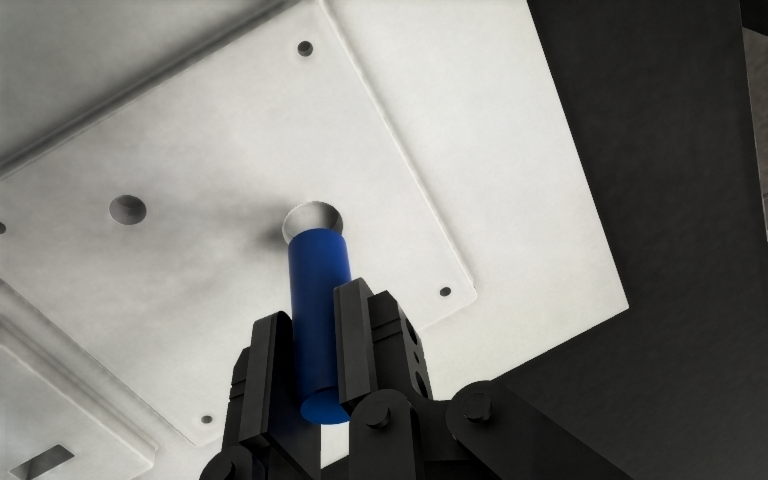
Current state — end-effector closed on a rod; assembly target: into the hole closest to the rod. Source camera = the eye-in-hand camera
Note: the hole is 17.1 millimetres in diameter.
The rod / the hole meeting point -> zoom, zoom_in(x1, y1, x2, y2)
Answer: zoom_in(160, 100, 500, 440)
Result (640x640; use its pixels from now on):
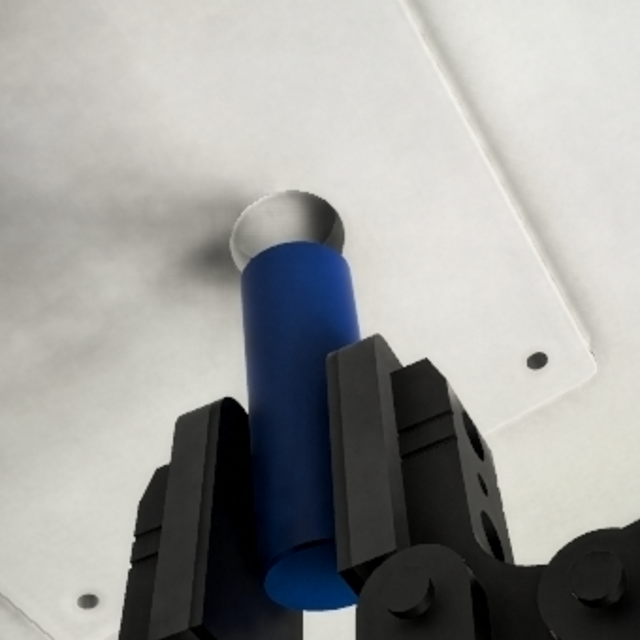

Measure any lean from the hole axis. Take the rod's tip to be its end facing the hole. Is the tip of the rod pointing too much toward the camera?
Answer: Yes

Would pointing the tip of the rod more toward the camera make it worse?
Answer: Yes

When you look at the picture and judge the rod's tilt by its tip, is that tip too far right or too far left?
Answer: The tip is too far right.

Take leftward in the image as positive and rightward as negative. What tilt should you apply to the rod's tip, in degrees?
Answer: 6°
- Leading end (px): (296, 278)
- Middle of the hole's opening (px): (288, 241)
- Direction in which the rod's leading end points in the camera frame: [-0.15, -0.71, 0.69]
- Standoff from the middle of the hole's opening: 0.010 m
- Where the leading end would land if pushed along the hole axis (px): (287, 243)
